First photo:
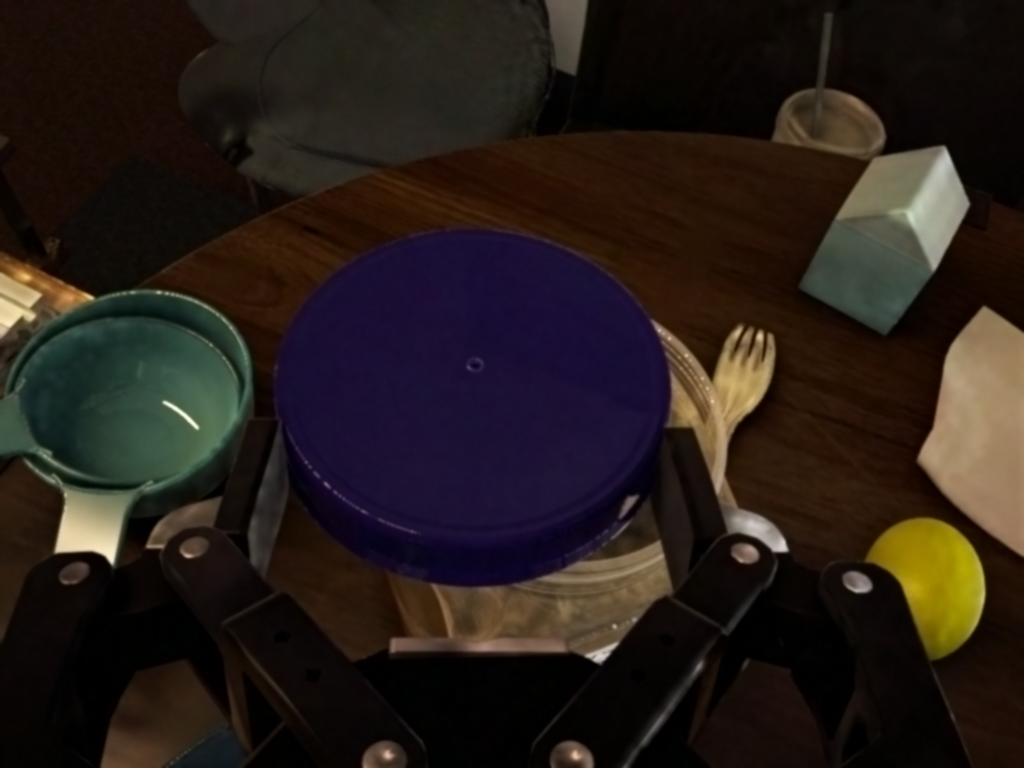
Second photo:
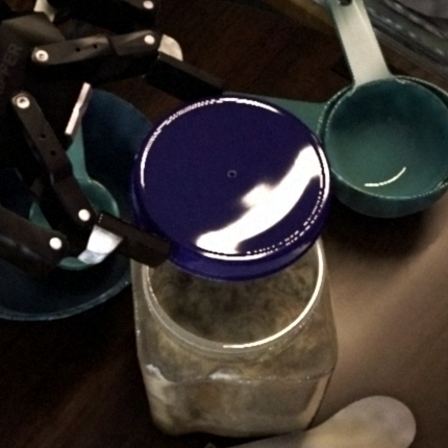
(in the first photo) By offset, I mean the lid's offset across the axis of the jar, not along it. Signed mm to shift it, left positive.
-24.4 mm
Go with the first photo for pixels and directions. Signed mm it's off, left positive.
24.4 mm
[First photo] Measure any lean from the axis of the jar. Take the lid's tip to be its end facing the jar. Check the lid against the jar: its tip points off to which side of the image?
Right
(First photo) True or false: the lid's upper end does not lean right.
true
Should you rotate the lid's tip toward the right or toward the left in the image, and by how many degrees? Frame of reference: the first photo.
Toward the left, 2°
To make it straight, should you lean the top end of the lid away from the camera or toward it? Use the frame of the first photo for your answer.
toward
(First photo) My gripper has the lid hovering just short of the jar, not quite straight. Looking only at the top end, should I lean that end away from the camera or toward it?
Toward the camera.
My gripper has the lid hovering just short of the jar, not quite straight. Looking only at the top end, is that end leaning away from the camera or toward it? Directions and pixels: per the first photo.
Away from the camera.
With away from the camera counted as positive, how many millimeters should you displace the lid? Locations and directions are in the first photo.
13.8 mm
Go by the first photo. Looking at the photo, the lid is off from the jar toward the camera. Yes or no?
Yes
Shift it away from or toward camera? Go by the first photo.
Away
